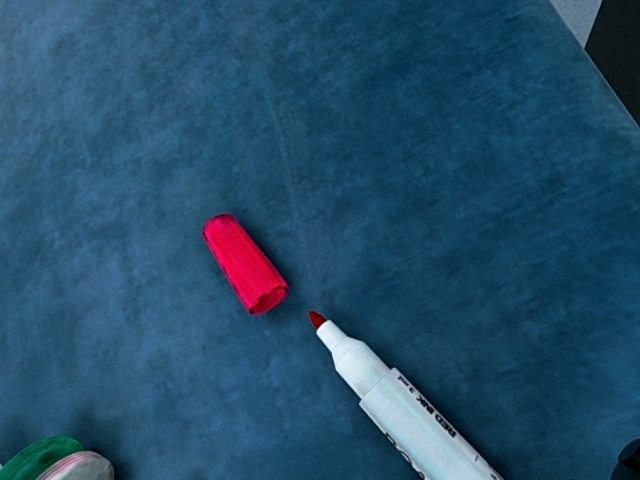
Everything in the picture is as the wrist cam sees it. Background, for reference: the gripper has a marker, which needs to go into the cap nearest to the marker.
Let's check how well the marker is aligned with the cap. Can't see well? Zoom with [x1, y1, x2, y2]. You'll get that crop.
[200, 200, 420, 420]
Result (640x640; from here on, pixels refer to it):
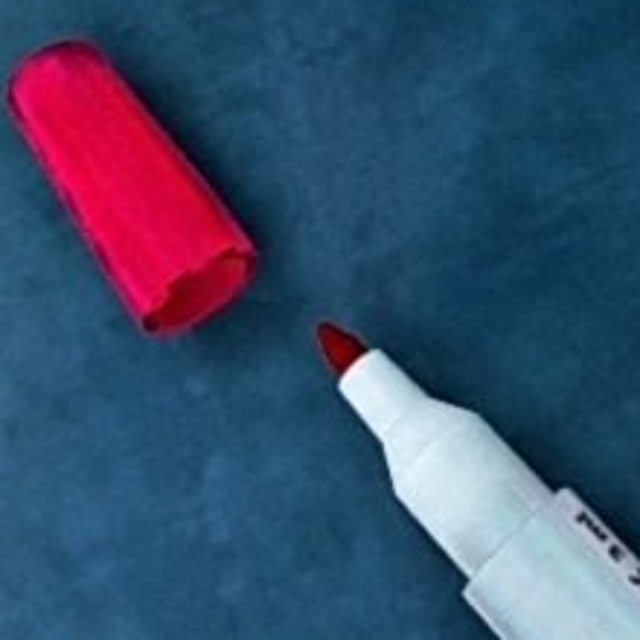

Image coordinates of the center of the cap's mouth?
x=202, y=292

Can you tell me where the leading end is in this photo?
x=319, y=325

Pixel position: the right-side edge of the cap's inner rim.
x=245, y=261

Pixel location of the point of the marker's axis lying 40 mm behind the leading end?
x=571, y=601

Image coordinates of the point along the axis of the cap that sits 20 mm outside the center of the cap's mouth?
x=293, y=423

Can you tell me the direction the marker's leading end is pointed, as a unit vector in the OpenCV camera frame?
[-0.65, -0.62, 0.43]

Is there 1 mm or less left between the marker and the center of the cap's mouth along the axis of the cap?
No

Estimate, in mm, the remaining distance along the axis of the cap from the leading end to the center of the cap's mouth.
13.7 mm

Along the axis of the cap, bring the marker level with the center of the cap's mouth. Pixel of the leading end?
x=255, y=238

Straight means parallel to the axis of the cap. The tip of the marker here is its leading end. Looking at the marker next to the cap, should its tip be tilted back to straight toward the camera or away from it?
Its tip should be tilted back toward the camera.

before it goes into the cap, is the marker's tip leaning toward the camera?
no

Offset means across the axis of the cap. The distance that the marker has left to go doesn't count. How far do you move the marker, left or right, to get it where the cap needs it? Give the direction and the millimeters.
9.0 mm left

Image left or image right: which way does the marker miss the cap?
Image right

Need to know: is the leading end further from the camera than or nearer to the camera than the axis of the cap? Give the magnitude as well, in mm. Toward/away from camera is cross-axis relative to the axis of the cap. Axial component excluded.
Nearer, 4.2 mm

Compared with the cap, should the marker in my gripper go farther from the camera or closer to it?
It should go farther from the camera.

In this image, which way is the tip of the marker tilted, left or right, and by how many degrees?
Left, 6 degrees

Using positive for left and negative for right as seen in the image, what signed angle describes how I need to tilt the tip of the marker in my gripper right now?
-6°
